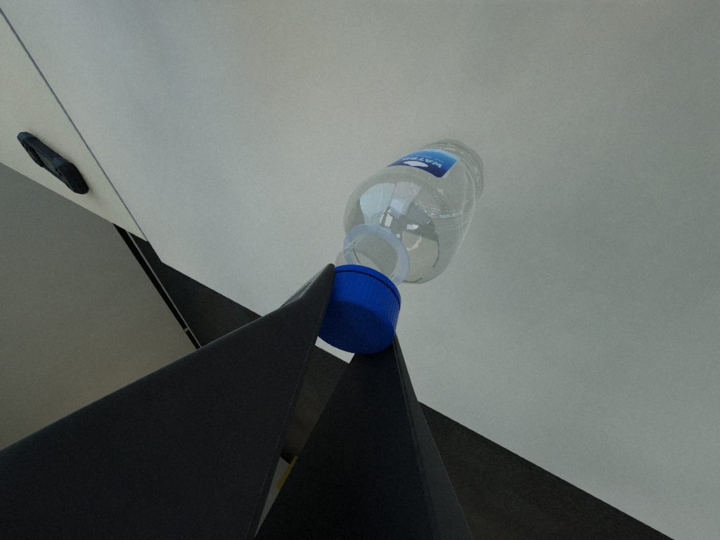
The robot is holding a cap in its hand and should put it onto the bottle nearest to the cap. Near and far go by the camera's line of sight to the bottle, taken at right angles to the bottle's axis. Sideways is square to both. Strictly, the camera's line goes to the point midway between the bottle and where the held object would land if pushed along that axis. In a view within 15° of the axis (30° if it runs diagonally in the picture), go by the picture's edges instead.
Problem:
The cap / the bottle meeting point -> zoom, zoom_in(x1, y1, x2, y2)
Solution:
zoom_in(270, 210, 420, 360)
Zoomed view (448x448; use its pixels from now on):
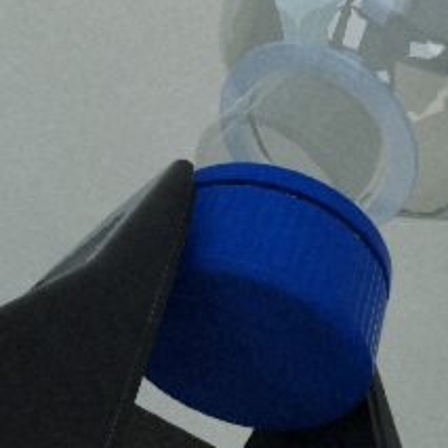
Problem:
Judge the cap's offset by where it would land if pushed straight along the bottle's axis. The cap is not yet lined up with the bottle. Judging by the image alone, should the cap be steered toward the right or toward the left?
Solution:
Toward the left
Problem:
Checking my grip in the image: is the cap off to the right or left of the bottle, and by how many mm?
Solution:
Right, 5 mm
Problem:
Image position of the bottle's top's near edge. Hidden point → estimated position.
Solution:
(310, 140)
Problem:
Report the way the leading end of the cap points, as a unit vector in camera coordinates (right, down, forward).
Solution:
[0.25, -0.64, 0.73]
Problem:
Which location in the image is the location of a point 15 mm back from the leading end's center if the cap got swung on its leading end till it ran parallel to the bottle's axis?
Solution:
(200, 341)
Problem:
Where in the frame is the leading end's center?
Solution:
(269, 256)
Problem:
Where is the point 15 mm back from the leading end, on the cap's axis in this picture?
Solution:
(234, 357)
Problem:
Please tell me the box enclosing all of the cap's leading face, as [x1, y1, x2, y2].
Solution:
[153, 160, 392, 335]
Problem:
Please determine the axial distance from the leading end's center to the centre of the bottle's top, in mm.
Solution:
10 mm
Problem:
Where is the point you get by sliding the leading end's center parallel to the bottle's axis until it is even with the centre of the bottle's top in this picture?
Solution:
(305, 212)
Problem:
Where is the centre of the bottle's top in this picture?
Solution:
(268, 192)
